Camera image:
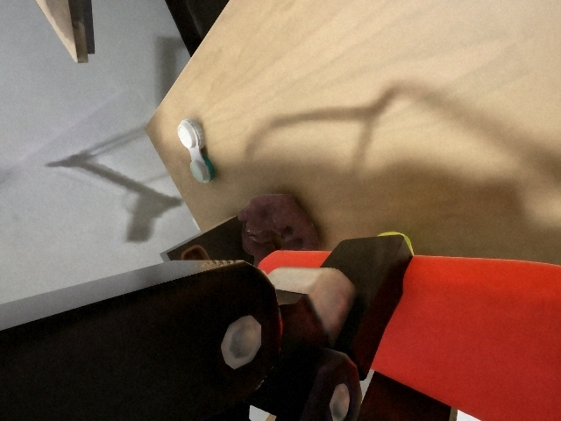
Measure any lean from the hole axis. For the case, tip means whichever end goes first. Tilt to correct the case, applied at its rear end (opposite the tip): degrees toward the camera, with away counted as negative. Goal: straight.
-3°
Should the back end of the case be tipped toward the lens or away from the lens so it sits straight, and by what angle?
Away from the lens, 3°
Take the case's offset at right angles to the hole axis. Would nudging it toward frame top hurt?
No
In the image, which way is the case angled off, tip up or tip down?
Tip up
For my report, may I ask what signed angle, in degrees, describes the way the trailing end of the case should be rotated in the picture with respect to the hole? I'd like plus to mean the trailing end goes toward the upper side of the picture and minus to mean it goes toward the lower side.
+3°
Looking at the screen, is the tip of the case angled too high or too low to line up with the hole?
Too high
